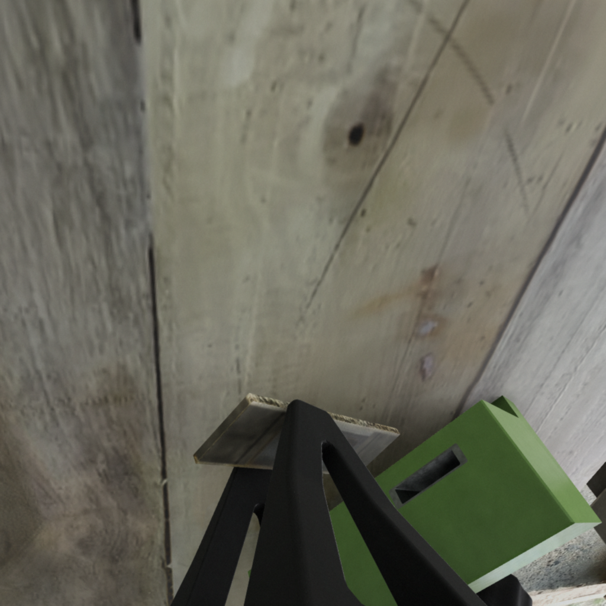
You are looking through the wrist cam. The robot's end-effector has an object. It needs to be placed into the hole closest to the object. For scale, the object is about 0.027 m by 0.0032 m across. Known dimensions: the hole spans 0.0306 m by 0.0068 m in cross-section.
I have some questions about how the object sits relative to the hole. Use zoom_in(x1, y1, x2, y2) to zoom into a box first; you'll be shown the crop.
zoom_in(240, 286, 560, 606)
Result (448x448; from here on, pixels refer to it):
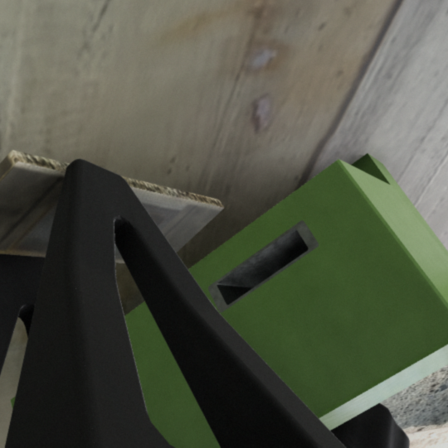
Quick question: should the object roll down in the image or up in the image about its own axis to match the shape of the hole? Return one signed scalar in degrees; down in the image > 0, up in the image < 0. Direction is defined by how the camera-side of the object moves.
5
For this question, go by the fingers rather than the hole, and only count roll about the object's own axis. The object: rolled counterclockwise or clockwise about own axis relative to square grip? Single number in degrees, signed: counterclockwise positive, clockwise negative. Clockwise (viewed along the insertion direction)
9
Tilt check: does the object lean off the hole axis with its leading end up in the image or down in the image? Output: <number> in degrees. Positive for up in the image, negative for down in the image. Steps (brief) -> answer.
Leading end at [190, 233]
50 mm back along its center line: [78, 216]
If it were straight, that would be at [76, 211]
The difference has a component of 4.7 px down in the image
At about 4.42 px/mm, that's 4.7 / 4.42 = 1.1 mm
Its back end leans asin(1.1 / 50) = 1° that way, so its leading end points up in the image
So: 1
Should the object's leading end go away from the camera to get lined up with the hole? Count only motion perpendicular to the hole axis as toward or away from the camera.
no
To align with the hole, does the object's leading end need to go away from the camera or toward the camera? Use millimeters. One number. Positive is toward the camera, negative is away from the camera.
14.8
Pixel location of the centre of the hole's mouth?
[260, 267]
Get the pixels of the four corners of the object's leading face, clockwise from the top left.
[156, 257], [218, 198], [225, 207], [161, 266]
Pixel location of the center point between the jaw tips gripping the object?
[57, 209]
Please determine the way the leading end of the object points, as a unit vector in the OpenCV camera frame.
[0.64, 0.32, 0.70]
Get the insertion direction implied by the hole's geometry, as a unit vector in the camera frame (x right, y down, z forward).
[0.65, 0.34, 0.68]
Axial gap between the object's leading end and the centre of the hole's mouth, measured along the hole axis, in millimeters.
16.0 mm
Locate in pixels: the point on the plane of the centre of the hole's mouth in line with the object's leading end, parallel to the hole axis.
[217, 238]
